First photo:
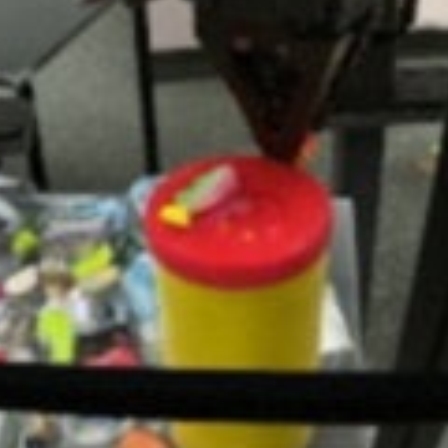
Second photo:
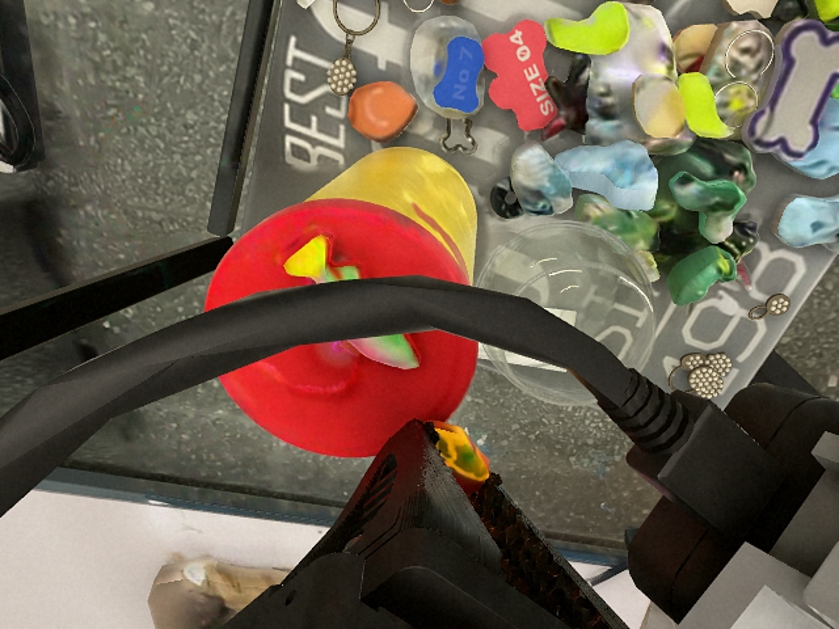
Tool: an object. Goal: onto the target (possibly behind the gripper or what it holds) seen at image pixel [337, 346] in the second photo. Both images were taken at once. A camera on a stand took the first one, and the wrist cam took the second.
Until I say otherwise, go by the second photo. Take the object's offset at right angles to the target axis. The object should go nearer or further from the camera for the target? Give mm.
Nearer, 28.2 mm.

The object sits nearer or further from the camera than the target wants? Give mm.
Further, 28.2 mm.

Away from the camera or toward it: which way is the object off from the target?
away

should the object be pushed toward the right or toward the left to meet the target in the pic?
toward the left
